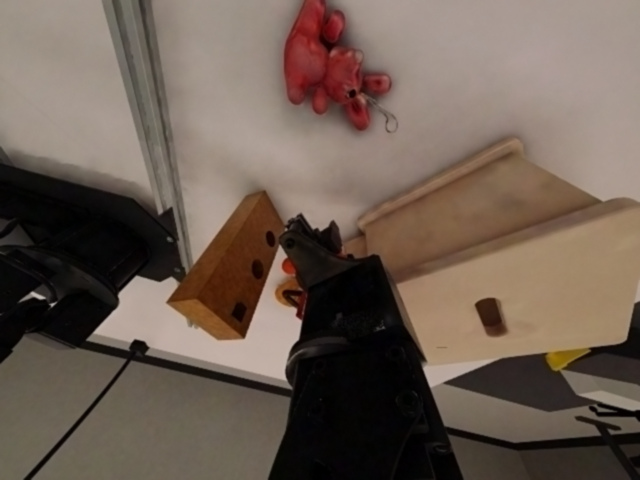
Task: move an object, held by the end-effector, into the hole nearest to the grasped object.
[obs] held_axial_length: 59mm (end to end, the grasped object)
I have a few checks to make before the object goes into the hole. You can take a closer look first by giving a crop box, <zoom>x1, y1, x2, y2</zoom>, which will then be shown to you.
<zoom>220, 230, 320, 330</zoom>
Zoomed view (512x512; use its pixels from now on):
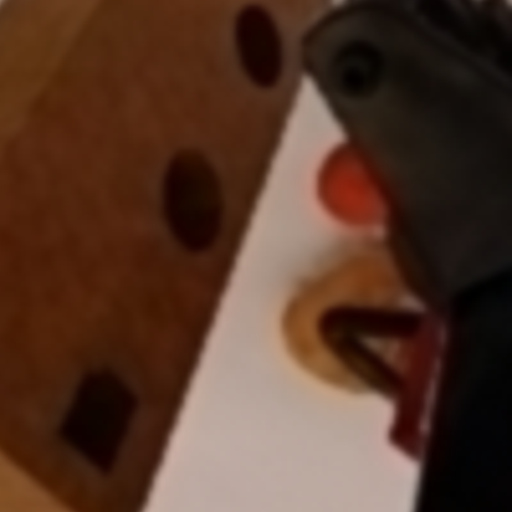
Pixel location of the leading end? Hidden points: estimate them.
[321, 196]
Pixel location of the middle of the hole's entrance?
[193, 200]
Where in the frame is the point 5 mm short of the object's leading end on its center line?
[345, 188]
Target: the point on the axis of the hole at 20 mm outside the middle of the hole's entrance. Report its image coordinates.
[289, 184]
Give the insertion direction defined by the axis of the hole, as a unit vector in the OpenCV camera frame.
[-0.94, 0.18, 0.29]
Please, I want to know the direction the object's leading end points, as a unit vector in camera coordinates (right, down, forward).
[-0.91, 0.33, 0.27]
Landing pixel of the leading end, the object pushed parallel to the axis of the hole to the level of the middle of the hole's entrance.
[204, 214]
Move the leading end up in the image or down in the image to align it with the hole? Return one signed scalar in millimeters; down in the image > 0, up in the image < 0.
-3
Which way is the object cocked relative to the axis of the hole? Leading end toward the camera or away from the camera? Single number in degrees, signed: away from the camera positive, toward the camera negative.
-0.1
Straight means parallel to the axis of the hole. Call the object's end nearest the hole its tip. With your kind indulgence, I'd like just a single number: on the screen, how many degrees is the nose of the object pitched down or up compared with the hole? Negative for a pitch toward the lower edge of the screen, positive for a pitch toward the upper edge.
-8.9°
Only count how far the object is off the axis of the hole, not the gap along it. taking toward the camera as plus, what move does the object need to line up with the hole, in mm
+3 mm
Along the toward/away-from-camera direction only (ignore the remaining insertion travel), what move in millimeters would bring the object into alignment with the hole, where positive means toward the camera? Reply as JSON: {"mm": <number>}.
{"mm": 3}
